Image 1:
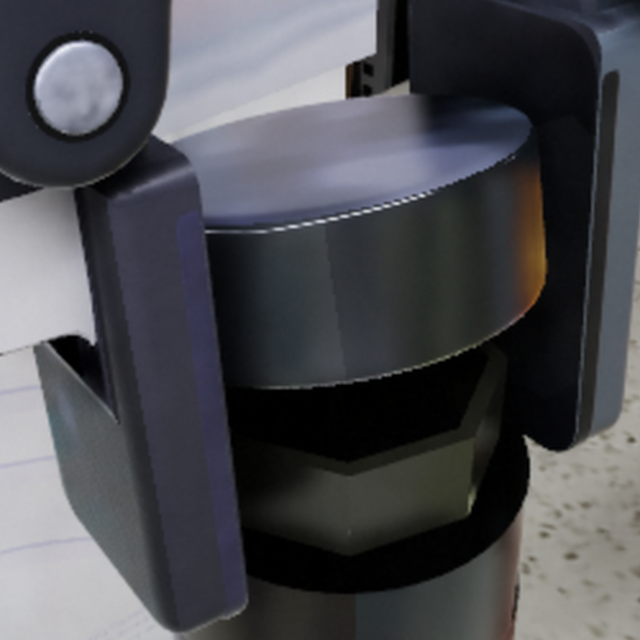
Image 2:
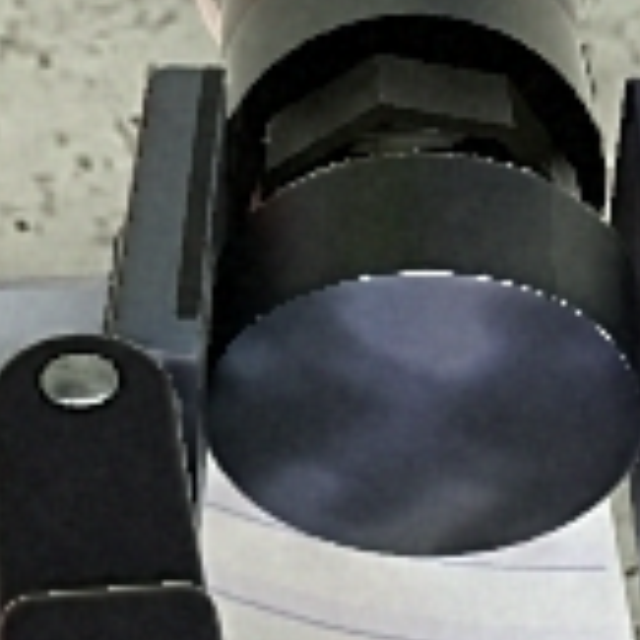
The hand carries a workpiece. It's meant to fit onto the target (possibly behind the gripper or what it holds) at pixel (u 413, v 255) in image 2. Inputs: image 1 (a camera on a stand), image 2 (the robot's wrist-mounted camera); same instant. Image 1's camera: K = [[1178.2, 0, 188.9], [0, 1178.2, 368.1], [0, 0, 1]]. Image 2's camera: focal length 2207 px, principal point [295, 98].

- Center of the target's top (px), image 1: [339, 362]
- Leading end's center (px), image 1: [333, 300]
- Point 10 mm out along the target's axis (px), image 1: [339, 261]
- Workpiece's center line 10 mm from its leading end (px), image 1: [316, 179]
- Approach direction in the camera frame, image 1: [0.08, 0.78, 0.62]
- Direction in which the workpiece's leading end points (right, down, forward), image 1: [0.18, 0.90, 0.40]
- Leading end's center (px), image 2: [423, 300]
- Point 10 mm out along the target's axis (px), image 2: [417, 325]
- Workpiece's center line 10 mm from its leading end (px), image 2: [423, 402]
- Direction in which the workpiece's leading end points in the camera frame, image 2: [0.04, -0.67, 0.74]
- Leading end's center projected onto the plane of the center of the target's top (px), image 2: [420, 255]
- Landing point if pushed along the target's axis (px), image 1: [334, 365]
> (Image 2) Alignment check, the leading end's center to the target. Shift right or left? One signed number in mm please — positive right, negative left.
-0.5
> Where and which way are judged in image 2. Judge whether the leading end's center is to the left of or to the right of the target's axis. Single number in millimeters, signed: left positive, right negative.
-0.5
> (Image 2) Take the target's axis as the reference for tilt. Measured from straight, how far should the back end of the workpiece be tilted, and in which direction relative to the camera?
15°, toward the camera
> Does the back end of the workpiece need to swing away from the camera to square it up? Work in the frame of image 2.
No
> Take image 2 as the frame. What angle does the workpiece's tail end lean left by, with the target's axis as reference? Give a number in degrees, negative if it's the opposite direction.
+3
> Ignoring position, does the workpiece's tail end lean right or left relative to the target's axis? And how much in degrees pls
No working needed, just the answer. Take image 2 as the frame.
Left, 3°
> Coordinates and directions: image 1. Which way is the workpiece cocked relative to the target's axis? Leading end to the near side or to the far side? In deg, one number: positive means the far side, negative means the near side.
-13
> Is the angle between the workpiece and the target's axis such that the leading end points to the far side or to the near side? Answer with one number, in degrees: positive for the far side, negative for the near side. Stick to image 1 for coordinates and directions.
-13
